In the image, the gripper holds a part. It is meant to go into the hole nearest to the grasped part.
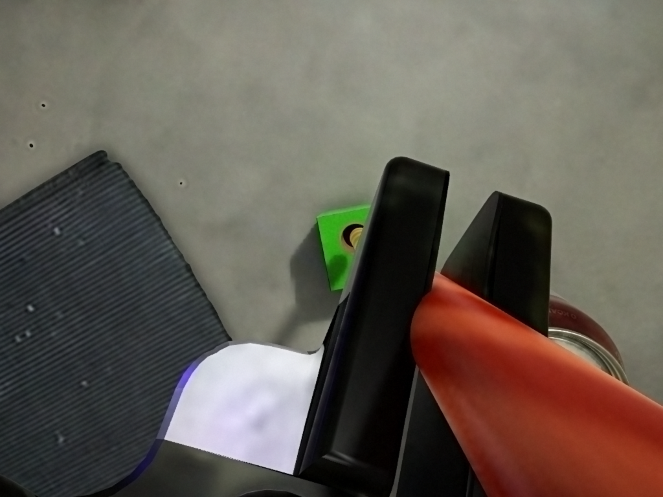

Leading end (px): (359, 237)
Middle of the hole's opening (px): (355, 238)
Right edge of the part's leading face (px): (369, 237)
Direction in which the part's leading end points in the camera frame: [0.00, -0.07, 1.00]
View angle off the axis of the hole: 7°
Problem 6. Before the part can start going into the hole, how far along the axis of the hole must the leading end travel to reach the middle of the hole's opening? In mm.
Hard to tell when looking along the axis: roughly 2 to 28 mm. A side view would settle it.
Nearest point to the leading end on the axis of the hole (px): (354, 244)
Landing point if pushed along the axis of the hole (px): (360, 232)
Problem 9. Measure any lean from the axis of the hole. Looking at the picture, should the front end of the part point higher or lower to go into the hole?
higher
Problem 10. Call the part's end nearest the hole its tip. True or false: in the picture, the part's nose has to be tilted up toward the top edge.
True
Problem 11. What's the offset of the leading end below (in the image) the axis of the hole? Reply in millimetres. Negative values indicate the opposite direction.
-2.8
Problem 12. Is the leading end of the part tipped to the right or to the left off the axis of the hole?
Left
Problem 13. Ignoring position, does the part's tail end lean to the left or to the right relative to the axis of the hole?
Right
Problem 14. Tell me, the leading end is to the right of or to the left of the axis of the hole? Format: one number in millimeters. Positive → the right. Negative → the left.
2.1
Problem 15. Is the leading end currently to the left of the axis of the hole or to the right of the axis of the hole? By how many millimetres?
Right, 2.1 mm
